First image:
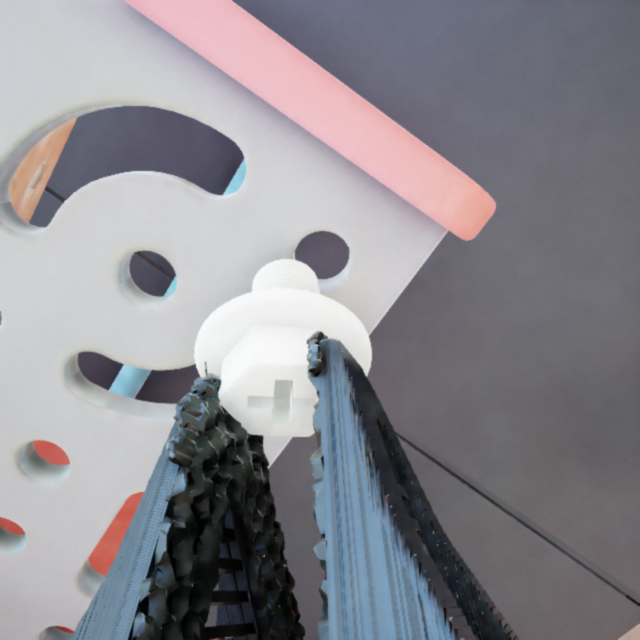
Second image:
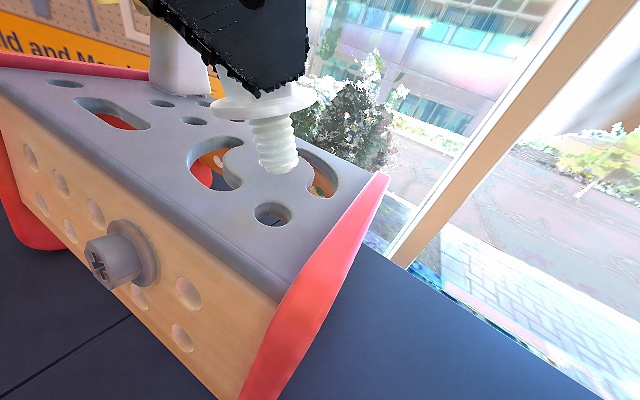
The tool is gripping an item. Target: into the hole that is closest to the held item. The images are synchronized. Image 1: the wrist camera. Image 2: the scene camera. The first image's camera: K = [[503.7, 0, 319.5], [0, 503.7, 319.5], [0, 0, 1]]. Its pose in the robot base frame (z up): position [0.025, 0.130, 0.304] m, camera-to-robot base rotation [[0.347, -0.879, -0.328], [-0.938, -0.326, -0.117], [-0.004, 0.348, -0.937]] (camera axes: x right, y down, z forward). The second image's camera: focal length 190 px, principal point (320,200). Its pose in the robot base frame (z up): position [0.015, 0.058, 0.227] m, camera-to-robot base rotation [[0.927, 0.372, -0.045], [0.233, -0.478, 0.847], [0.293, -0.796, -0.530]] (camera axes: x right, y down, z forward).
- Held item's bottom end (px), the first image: (287,279)
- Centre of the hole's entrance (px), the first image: (322,260)
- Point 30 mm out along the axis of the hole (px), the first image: (322,294)
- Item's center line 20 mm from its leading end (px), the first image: (285,341)
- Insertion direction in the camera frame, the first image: [0.00, -0.35, 0.94]
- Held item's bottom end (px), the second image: (282,166)
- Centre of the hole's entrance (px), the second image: (273,213)
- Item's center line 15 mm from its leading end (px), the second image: (273,129)
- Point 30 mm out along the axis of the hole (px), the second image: (287,146)
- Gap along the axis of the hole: 18.1 mm
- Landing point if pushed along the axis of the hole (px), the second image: (274,201)
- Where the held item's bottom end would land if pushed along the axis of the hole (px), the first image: (291,260)
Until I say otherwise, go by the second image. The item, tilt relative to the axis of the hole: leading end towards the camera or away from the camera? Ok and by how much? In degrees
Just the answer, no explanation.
3 deg away
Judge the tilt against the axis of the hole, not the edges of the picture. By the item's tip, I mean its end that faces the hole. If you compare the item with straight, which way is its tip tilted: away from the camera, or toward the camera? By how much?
Away from the camera, 3 degrees
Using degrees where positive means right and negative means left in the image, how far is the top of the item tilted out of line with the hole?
-22°
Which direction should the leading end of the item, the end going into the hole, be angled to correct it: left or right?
left
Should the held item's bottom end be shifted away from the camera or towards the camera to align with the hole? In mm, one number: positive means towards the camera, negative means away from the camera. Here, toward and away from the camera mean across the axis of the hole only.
8.1
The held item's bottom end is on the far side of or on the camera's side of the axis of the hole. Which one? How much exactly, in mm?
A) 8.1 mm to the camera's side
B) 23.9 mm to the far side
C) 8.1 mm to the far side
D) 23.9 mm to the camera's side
C
